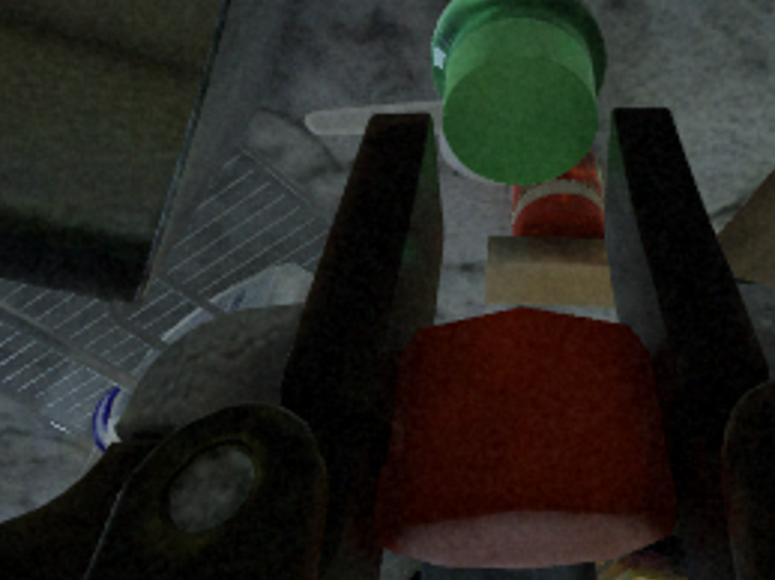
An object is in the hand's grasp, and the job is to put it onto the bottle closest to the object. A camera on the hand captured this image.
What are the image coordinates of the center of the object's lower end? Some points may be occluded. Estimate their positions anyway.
(525,368)
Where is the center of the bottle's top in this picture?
(520,124)
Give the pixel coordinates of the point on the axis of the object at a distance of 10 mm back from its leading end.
(527,492)
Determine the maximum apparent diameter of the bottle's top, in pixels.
158 px
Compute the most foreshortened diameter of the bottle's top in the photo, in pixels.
131 px
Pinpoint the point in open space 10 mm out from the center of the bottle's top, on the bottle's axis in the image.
(521,169)
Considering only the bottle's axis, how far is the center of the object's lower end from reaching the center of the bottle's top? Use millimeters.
38 mm
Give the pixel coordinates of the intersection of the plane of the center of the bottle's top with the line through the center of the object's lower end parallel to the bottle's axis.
(519,133)
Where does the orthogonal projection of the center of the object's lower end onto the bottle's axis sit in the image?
(527,357)
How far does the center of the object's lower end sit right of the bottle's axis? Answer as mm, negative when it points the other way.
0
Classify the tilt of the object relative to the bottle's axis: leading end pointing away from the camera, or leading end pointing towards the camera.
towards
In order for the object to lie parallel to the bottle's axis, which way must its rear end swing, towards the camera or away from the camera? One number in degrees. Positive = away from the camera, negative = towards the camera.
-15.1
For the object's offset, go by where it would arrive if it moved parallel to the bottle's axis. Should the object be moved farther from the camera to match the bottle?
No
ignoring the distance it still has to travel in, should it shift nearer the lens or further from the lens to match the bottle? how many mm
nearer the lens, 2 mm
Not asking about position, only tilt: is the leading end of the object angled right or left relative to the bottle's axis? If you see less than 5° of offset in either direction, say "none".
none
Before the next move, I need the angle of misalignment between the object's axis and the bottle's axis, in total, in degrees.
15.1°
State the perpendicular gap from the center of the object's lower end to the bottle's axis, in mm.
2 mm
